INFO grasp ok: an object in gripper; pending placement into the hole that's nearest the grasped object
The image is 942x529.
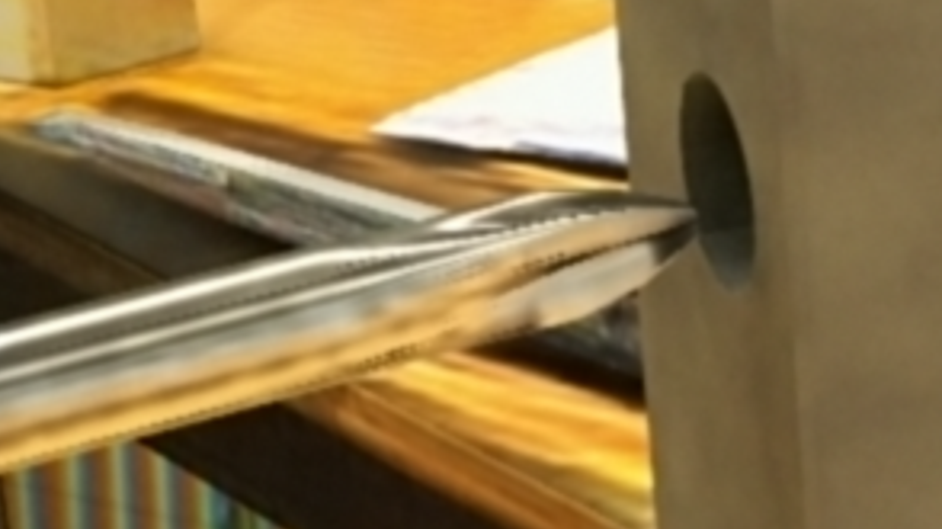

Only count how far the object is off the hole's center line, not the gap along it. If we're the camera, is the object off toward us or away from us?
toward us

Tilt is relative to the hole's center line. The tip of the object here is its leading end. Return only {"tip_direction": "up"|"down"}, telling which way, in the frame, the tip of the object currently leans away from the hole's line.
{"tip_direction": "up"}

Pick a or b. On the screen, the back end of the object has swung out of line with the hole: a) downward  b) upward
a

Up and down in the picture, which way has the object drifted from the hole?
Down
